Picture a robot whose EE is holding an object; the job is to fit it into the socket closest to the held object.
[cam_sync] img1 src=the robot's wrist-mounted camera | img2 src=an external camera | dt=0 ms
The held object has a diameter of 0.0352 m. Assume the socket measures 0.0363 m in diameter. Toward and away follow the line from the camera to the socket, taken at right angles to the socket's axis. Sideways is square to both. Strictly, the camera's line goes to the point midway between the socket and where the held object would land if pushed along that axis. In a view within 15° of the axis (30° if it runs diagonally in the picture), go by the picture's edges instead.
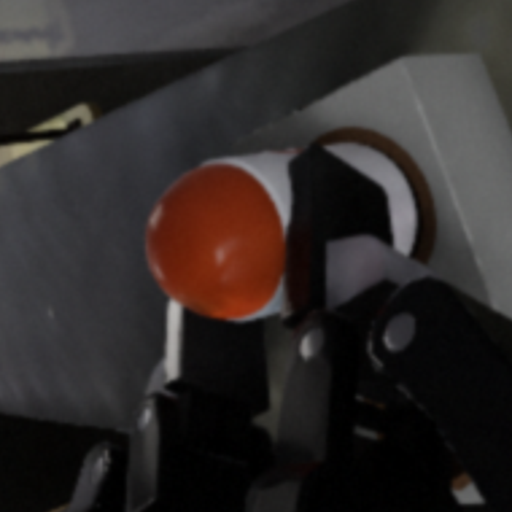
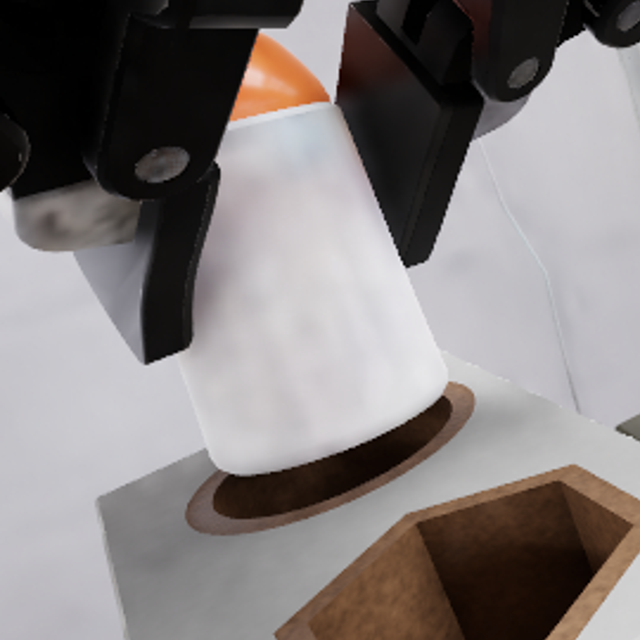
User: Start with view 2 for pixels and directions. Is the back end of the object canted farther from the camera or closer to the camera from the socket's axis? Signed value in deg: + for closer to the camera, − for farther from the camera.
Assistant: -5
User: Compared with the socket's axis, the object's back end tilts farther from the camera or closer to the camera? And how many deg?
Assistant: 5° farther
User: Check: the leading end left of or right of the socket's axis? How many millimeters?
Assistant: 1.7 mm right
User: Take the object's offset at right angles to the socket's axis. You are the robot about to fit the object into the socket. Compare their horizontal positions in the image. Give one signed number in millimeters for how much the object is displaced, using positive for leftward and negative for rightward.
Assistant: -1.7 mm
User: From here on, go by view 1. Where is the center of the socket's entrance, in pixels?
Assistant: (356, 215)
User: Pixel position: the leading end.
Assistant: (355, 215)
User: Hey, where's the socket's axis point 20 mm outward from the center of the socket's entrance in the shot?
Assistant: (307, 233)
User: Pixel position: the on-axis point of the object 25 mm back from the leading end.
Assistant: (292, 228)
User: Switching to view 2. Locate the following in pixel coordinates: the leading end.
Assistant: (339, 426)
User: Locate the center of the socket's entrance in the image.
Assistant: (335, 449)
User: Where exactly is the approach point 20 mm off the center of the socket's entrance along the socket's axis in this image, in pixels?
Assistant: (283, 330)
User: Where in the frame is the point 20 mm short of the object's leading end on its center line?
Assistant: (292, 303)
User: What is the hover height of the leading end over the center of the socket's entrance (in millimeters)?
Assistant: 3.0
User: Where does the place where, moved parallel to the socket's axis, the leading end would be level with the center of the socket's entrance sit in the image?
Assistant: (346, 443)
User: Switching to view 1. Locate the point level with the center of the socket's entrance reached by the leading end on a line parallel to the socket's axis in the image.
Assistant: (362, 213)
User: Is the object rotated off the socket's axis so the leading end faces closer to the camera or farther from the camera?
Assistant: Farther
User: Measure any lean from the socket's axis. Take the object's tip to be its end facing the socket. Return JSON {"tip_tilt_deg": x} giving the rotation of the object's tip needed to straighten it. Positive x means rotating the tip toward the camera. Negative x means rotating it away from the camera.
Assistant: {"tip_tilt_deg": 3}
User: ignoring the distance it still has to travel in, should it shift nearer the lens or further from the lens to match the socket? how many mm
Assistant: further from the lens, 1.8 mm
